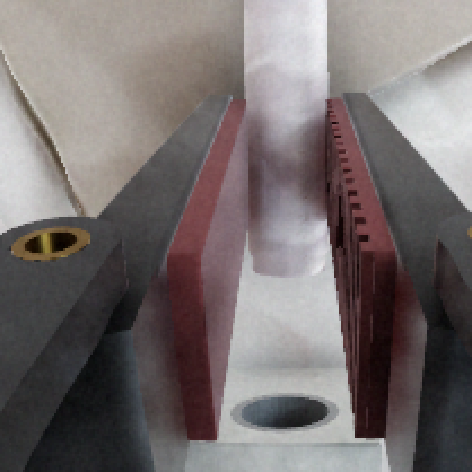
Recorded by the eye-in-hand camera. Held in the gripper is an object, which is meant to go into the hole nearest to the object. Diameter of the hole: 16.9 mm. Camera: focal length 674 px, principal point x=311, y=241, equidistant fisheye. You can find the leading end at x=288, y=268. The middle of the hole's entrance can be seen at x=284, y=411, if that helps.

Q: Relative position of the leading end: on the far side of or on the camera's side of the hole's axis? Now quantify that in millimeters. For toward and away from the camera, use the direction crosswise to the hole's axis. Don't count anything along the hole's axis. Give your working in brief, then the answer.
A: Leading end at x=288, y=268, hole at x=284, y=411
Gap along the axis ≈ 26.7 mm
Pushed straight in, it lands at x=292, y=401
Its miss has a component of 9.5 px away from the camera
Scale that way ≈ 1.8 px/mm
Offset = 9.5 / 1.8 = 5.3 mm
Answer: Far side, 5.3 mm
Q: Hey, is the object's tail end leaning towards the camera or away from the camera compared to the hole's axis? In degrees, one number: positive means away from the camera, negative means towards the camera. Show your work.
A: If it were straight, the object would be seen about 81° from end-on
It's seen about 77° from end-on
Its tail end leans 81 - 77 = 4° towards the camera, so its leading end points away from the camera
Answer: -4
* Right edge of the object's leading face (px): x=325, y=268
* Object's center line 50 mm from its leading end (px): x=285, y=2
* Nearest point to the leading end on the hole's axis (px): x=280, y=273
